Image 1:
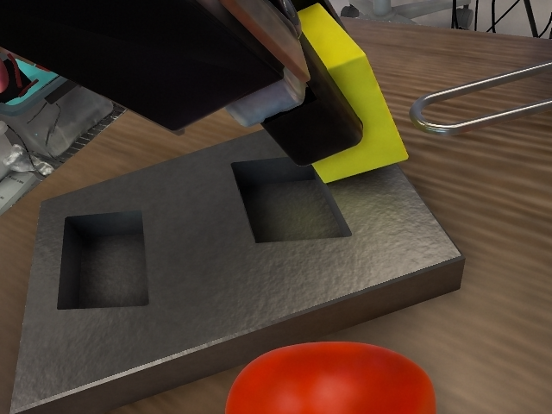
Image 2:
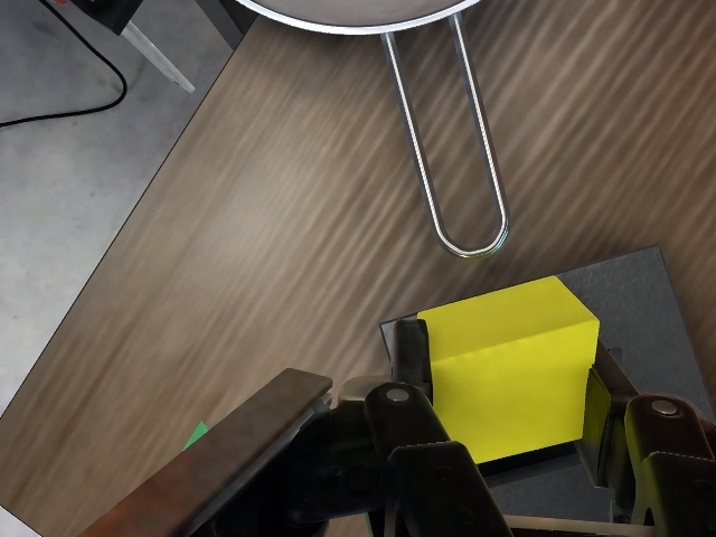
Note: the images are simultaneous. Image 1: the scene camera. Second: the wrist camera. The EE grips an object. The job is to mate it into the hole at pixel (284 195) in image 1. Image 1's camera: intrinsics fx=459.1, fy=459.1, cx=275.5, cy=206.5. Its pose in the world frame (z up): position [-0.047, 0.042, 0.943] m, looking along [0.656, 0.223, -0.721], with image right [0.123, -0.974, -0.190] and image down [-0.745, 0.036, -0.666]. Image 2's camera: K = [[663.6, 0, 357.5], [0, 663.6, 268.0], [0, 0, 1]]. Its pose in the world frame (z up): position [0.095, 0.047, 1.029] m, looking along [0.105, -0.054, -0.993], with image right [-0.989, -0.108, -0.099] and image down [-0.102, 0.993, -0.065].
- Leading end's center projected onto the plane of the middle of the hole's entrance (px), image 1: (345, 149)

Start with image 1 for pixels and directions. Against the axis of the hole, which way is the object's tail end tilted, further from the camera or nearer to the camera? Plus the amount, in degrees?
Nearer, 1.1 degrees
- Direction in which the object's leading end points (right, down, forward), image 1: [0.47, 0.57, 0.67]
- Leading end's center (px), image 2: (481, 341)

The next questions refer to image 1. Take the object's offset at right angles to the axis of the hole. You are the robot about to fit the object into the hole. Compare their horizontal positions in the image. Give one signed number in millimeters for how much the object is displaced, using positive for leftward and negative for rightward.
-23.2 mm

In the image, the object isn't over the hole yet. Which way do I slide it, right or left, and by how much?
Left, 23.2 mm

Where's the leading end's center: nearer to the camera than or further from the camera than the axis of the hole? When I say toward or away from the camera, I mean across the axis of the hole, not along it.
Further
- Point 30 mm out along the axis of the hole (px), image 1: (266, 123)
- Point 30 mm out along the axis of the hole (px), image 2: (573, 438)
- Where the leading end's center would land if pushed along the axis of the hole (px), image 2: (480, 340)
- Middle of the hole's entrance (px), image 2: (549, 418)
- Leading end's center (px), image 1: (344, 138)

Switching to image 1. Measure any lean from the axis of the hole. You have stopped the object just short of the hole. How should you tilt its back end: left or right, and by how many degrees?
Right, 17.0°

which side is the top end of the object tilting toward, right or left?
left
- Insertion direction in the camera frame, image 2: [0.10, 0.06, 0.99]

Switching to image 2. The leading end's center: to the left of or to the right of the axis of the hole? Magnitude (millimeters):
Left, 19.1 mm

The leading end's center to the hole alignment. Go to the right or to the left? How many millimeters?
Right, 19.1 mm
